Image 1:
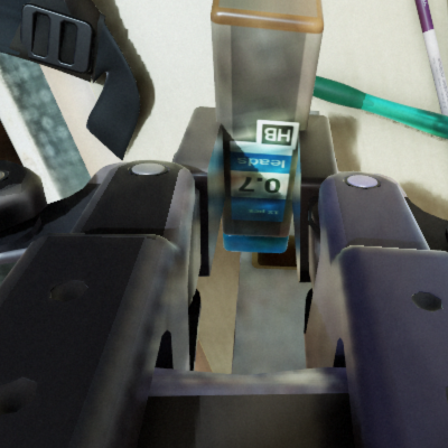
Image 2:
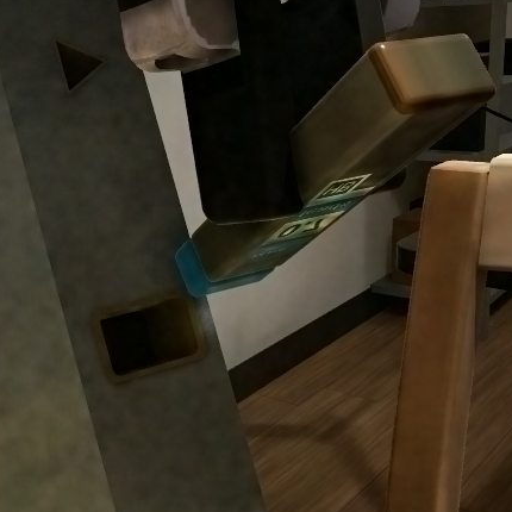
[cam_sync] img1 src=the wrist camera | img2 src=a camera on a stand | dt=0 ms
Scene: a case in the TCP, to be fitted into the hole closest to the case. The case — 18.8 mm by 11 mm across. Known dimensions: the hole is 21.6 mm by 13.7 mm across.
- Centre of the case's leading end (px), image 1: (255, 239)
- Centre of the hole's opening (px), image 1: (289, 251)
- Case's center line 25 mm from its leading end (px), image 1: (258, 186)
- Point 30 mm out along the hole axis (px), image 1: (298, 183)
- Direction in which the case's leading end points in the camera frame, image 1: [-0.13, 0.58, 0.80]
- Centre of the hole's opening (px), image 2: (150, 334)
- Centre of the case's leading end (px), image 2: (216, 268)
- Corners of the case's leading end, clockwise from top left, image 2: (170, 254), (243, 237), (261, 282), (188, 301)
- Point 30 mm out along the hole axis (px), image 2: (216, 314)
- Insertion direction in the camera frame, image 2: [-0.41, 0.20, 0.89]
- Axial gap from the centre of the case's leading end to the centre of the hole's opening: 0.0150 m
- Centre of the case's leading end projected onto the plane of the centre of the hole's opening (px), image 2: (184, 281)
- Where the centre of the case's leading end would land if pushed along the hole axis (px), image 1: (253, 271)
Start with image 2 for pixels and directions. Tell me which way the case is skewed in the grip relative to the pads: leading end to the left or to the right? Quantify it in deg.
0.6° right
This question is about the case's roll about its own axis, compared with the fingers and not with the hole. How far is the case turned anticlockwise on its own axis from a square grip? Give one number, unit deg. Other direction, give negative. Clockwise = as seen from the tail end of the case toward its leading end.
+0.1
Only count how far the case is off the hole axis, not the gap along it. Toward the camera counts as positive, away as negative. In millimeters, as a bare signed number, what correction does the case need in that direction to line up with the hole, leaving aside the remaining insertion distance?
12.7
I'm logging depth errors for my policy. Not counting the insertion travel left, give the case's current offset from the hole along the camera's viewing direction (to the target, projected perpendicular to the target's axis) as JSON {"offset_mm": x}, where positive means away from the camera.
{"offset_mm": 12.7}
